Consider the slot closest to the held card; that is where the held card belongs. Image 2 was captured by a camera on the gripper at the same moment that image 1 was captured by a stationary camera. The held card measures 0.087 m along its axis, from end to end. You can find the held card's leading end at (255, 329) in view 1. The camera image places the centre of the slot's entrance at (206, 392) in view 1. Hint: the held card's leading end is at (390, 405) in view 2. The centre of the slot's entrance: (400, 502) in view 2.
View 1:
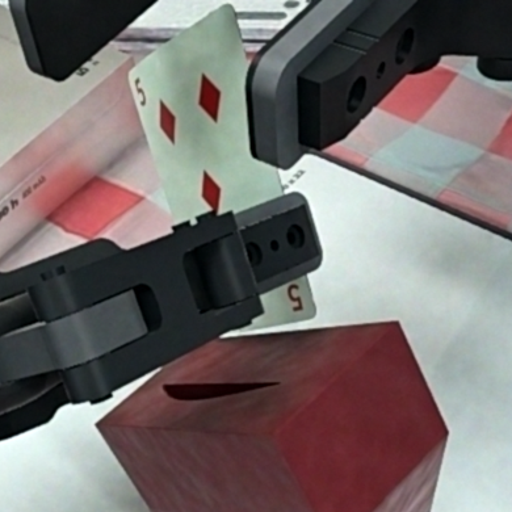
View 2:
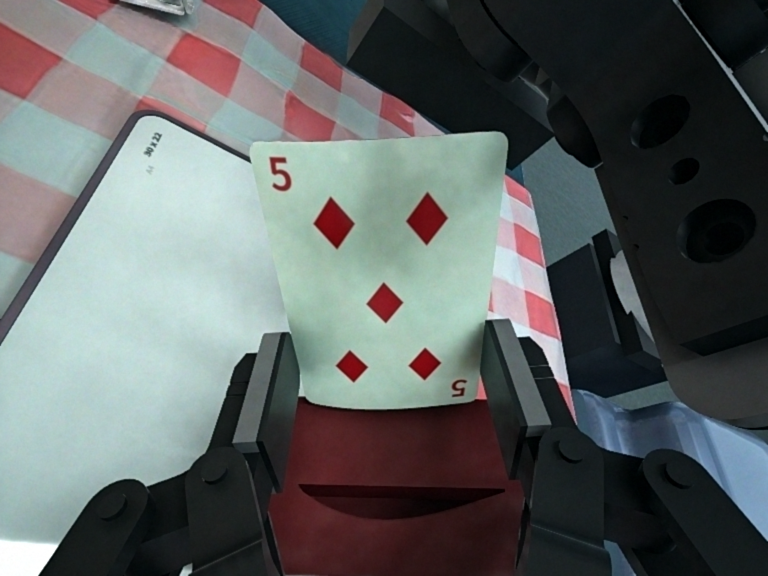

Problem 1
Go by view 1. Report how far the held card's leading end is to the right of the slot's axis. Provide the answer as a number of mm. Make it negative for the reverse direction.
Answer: 22.5
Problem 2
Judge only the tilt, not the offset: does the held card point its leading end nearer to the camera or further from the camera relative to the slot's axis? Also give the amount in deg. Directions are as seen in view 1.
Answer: nearer, 10°
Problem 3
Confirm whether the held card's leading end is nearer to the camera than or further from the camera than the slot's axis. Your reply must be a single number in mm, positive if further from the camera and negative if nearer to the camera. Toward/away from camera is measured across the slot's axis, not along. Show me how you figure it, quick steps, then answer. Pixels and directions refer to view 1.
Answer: View 1: leading end at (255, 329), slot at (206, 392)
View 2: leading end at (390, 405), slot at (400, 502)
Let g be the gap along the axis, d the offset away from view 1's camera, and s the offset to the right in view 1
s ≈ 22.5 mm
In view 1 it looks 9.2 mm out along the axis: 0.94 g + 0.33 d - 0.01 s = 9.2
In view 2 it looks -4.5 mm across the axis (right is positive): -0.87 d + 0.49 s = -4.5
Solving: g = 3.8 mm, d = 17.8 mm
Answer: 17.8
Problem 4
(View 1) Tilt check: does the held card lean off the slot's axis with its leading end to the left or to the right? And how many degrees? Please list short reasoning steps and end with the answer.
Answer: Leading end at (255, 329)
50 mm back along its center line: (208, 169)
If it were straight, that would be at (178, 184)
The difference has a component of 35.3 px to the right
At about 3.45 px/mm, that's 35.3 / 3.45 = 10.2 mm
Its rear end leans asin(10.2 / 50) = 12° that way, so its leading end points to the left
Answer: left, 12°
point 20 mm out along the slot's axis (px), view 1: (174, 336)
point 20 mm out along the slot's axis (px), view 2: (401, 483)
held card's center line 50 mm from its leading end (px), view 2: (383, 279)
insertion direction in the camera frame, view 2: [0.02, 0.63, 0.78]
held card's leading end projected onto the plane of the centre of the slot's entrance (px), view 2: (390, 409)
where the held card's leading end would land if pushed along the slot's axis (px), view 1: (261, 339)
